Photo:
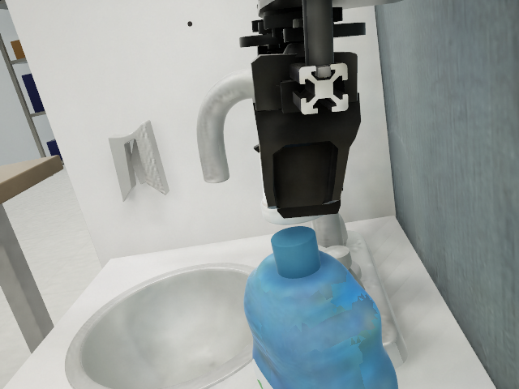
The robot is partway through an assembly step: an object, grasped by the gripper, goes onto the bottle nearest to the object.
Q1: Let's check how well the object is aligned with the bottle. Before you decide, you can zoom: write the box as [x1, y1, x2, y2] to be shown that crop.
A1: [240, 180, 350, 290]
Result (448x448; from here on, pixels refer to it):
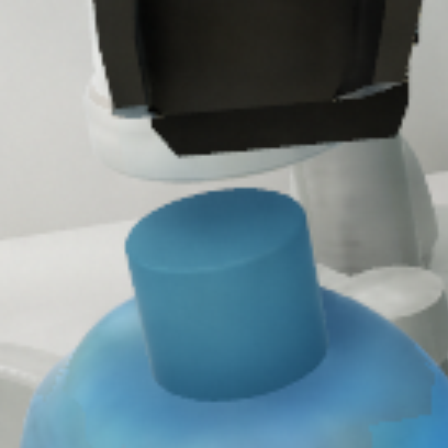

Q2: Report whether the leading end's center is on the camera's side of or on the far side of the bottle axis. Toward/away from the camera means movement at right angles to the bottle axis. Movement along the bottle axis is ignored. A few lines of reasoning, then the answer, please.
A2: Leading end at [232, 127], bottle at [213, 224]
Gap along the axis ≈ 3.9 mm
Pushed straight on, it lands at [239, 167]
Its miss has a component of 50.9 px away from the camera
Scale that way ≈ 4.71 px/mm
Offset = 50.9 / 4.71 = 10.8 mm
Answer: Far side

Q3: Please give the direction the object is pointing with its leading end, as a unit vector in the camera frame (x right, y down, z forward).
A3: [0.19, 0.93, 0.30]

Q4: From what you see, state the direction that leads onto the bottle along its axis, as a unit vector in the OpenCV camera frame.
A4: [0.20, 0.93, 0.32]

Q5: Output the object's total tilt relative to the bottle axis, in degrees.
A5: 1 deg
